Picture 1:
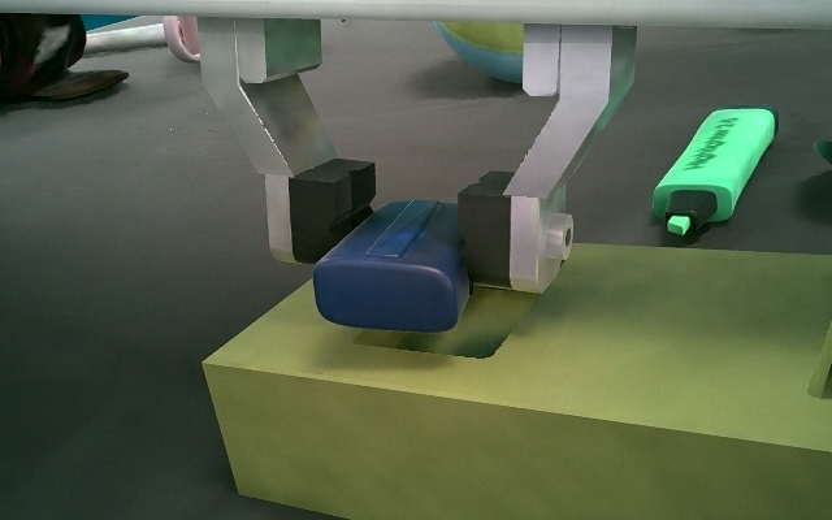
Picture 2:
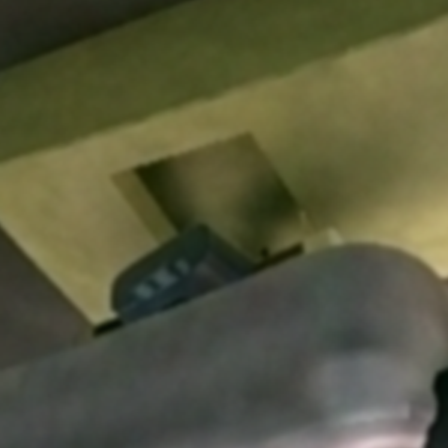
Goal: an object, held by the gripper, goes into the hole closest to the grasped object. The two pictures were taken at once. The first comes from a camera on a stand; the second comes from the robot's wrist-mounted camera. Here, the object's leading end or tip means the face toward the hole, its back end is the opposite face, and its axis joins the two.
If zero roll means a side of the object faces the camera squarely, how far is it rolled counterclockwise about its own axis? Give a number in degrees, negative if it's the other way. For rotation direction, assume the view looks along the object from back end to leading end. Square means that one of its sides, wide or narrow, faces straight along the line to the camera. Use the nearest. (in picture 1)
-14
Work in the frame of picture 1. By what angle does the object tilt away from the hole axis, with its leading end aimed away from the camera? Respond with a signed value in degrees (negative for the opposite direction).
-1
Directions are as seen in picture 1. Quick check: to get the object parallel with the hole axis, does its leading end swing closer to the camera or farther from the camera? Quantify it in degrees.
Farther, 1°
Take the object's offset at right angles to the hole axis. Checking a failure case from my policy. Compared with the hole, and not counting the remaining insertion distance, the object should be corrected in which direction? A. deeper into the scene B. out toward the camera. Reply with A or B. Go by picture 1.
A
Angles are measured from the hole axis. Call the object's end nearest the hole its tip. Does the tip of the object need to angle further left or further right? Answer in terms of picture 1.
Further right
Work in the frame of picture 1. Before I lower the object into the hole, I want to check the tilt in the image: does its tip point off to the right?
No
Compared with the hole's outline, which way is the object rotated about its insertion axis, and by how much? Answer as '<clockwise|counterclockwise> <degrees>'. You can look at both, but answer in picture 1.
counterclockwise 15
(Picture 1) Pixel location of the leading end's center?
(412, 291)
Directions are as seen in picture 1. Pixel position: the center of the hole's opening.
(466, 299)
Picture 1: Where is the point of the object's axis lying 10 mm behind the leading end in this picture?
(410, 241)
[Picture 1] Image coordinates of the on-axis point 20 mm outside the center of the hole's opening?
(451, 204)
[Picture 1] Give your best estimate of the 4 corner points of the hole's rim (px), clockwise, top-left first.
(349, 343), (449, 252), (573, 259), (489, 359)
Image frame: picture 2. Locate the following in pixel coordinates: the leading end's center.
(227, 297)
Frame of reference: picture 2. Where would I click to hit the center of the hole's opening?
(228, 228)
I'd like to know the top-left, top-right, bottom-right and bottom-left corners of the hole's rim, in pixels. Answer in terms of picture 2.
(103, 175), (259, 128), (339, 272), (205, 305)
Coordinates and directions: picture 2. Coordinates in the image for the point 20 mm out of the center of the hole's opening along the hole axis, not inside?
(226, 319)
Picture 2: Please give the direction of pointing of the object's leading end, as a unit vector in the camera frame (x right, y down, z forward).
[0.01, -0.46, 0.89]
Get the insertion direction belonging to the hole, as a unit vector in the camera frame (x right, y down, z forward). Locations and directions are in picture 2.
[0.07, -0.57, 0.82]
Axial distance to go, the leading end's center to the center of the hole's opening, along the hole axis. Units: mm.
7 mm
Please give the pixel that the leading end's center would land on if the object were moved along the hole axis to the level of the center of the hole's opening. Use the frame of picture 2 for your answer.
(228, 269)
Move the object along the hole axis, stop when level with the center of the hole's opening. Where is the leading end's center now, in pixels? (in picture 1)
(417, 323)
